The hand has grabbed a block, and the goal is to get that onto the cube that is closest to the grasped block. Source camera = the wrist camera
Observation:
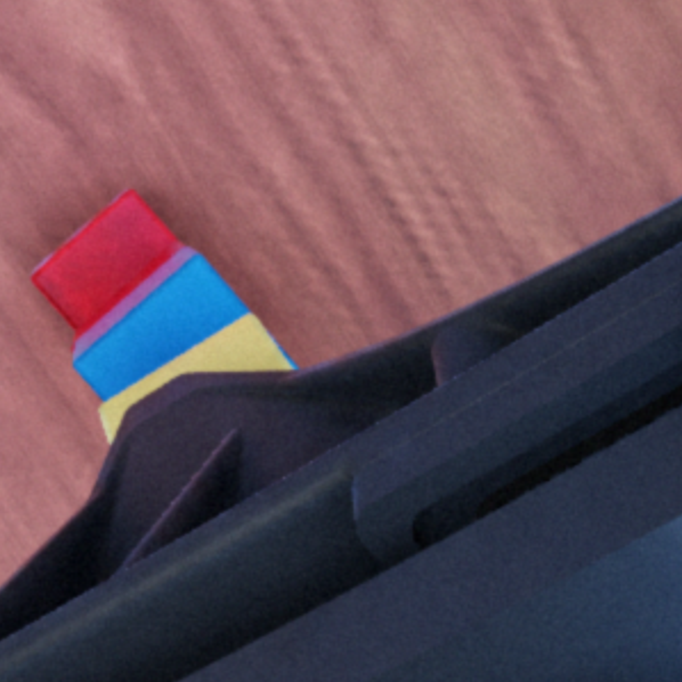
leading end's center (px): (220, 429)
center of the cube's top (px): (190, 372)
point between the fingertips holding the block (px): (221, 456)
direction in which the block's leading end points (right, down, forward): [-0.27, -0.38, 0.89]
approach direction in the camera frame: [-0.15, -0.14, 0.98]
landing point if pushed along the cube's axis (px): (214, 417)

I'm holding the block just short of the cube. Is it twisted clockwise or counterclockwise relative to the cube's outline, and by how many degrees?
Clockwise, 8 degrees.

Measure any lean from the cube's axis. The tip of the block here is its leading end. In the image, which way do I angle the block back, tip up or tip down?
Tip down

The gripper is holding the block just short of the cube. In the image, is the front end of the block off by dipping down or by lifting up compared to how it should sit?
up

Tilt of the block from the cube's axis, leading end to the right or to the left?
left

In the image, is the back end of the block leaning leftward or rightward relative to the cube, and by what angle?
Rightward, 7°

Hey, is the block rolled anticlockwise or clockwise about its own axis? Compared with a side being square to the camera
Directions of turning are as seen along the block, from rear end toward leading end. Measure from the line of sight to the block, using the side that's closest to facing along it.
anticlockwise

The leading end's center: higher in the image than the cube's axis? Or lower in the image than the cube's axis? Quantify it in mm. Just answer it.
lower, 8 mm

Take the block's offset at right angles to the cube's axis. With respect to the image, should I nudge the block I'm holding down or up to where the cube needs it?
up
